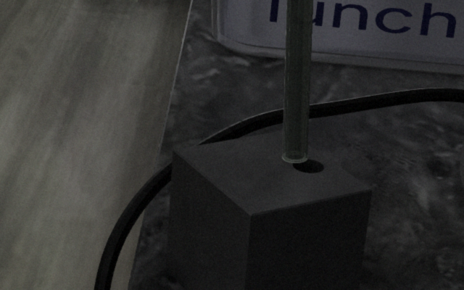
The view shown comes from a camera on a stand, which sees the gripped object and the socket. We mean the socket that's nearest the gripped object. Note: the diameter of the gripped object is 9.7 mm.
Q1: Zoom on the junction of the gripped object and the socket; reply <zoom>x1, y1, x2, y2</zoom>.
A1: <zoom>200, 60, 340, 200</zoom>
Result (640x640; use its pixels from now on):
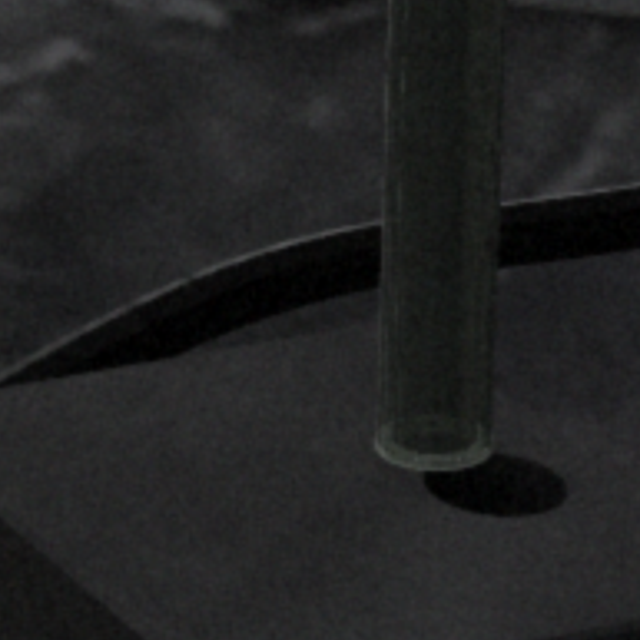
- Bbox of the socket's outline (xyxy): [423, 453, 568, 516]
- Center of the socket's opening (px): (495, 484)
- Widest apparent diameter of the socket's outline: 146 px
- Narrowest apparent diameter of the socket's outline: 62 px
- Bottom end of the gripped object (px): (433, 447)
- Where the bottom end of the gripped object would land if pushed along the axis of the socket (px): (431, 471)
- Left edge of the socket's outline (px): (422, 476)
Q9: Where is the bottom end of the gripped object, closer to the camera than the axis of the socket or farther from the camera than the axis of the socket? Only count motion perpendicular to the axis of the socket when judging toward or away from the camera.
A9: Farther
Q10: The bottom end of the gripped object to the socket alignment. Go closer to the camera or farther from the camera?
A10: Closer
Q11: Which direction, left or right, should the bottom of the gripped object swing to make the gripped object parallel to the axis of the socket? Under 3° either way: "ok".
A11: Left
